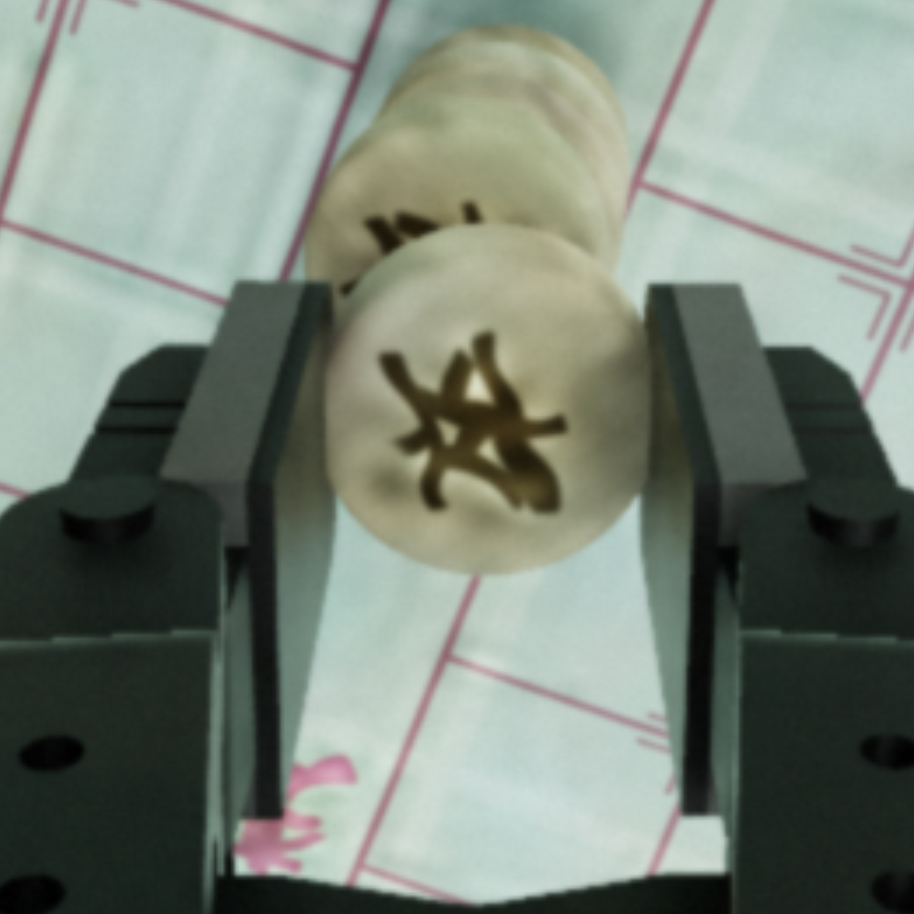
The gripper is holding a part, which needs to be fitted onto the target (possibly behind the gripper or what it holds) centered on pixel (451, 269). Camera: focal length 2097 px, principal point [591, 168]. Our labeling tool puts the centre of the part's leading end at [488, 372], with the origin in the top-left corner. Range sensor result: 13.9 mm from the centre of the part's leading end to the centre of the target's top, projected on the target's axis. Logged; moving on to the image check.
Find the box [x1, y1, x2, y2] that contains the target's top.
[301, 122, 602, 409]
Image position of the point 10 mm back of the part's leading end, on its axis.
[488, 427]
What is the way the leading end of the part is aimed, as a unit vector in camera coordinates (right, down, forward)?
[-0.04, -0.30, 0.95]
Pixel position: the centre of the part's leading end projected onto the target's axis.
[430, 329]
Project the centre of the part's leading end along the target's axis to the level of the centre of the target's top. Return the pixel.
[505, 310]
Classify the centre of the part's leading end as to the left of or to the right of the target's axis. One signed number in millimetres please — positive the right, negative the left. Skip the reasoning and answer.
+5.2
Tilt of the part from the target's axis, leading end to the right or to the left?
left
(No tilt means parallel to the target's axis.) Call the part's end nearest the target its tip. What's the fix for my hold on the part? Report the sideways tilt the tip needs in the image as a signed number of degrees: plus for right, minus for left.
5°
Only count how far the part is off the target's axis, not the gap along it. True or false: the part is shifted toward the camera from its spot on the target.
False
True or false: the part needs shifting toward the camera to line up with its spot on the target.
True
